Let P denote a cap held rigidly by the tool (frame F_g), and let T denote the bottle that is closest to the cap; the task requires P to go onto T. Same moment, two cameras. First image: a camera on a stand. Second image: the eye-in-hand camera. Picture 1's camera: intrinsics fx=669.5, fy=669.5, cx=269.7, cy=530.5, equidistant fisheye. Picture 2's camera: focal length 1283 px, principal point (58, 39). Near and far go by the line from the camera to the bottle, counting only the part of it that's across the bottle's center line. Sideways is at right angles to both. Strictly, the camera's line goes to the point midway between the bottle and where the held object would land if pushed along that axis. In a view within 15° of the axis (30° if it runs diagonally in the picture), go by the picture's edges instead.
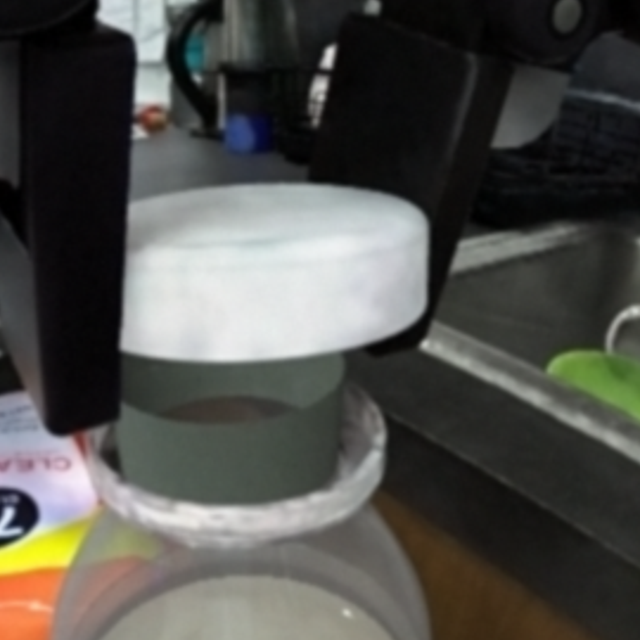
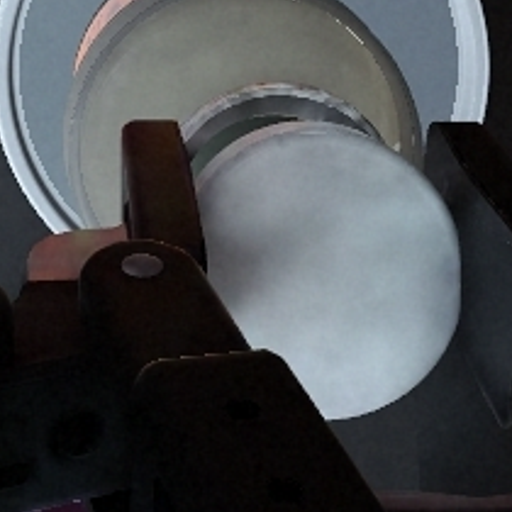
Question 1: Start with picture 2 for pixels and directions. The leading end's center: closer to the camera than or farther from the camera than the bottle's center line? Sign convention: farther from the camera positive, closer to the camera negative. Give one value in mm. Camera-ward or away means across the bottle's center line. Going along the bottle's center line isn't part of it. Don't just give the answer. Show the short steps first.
Picture 2: leading end at (308, 261), bottle at (282, 214)
Picture 1: leading end at (251, 296), bottle at (234, 415)
Let g be the gap along the axis, d the offset away from picture 2's camera, and s the offset to the right in picture 2
s ≈ -0.1 mm
In picture 2 it looks 6.6 mm out along the axis: 0.27 g + 0.96 d = 6.6
In picture 1 it looks 12.2 mm out along the axis: 0.86 g - 0.28 d + 0.43 s = 12.2
Solving: g = 15.1 mm, d = 2.6 mm
So: 2.6
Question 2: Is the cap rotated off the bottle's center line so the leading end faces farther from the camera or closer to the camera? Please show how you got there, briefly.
If it were straight, the cap would be seen about 18° from end-on
It's seen about 14° from end-on
Its back end leans 18 - 14 = 4° closer to the camera, so its leading end points farther from the camera
So: Farther
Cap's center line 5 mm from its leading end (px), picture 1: (248, 250)
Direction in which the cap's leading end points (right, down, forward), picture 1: [0.05, 0.79, 0.61]
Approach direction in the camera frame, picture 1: [0.01, 0.75, 0.66]
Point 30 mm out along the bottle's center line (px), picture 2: (318, 276)
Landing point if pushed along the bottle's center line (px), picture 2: (291, 230)
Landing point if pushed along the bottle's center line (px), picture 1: (253, 421)
